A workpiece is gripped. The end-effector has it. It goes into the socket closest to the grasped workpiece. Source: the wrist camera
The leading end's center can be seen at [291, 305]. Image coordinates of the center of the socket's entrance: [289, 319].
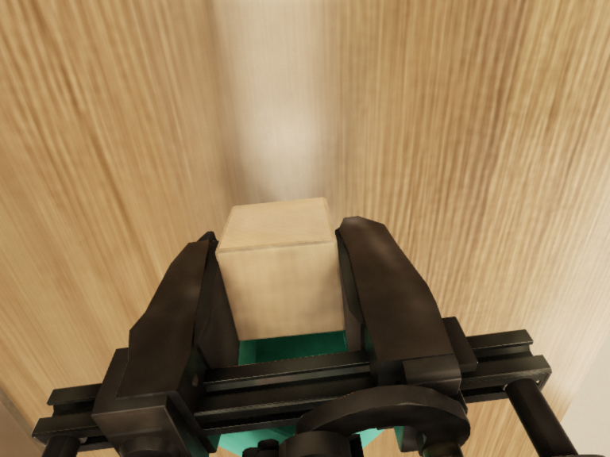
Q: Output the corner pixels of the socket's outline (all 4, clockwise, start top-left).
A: [244, 296], [333, 280], [346, 349], [235, 368]
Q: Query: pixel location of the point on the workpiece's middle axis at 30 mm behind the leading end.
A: [278, 218]
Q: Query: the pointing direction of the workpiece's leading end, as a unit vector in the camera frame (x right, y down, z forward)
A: [0.11, 0.91, 0.41]
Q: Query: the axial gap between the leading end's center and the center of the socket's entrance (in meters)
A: 0.0043 m
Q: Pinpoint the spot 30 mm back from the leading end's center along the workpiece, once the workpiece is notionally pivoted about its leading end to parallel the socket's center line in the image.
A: [269, 225]
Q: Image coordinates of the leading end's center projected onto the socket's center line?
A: [286, 310]
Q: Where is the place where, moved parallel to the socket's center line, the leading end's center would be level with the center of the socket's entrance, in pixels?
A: [294, 315]
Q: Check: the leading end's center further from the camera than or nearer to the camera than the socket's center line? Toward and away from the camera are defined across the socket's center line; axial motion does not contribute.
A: Further
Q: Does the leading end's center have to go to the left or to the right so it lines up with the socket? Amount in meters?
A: Left, 0.0020 m
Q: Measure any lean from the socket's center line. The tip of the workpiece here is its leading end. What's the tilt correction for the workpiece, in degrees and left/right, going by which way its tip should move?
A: 6° right
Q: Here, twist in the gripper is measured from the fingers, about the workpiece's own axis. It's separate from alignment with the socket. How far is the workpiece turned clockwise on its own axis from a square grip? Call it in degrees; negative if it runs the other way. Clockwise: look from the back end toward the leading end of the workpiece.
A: 1
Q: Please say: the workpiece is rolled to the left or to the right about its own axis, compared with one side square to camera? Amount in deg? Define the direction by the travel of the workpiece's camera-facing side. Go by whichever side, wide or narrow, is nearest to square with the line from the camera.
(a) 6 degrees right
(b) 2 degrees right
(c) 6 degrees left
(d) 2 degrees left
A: c
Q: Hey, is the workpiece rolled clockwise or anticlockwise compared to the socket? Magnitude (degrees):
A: Clockwise, 1 degree
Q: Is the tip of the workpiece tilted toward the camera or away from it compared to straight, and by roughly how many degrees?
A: Toward the camera, 6°
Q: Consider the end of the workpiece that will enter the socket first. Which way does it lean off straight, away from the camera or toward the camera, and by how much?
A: Toward the camera, 6°
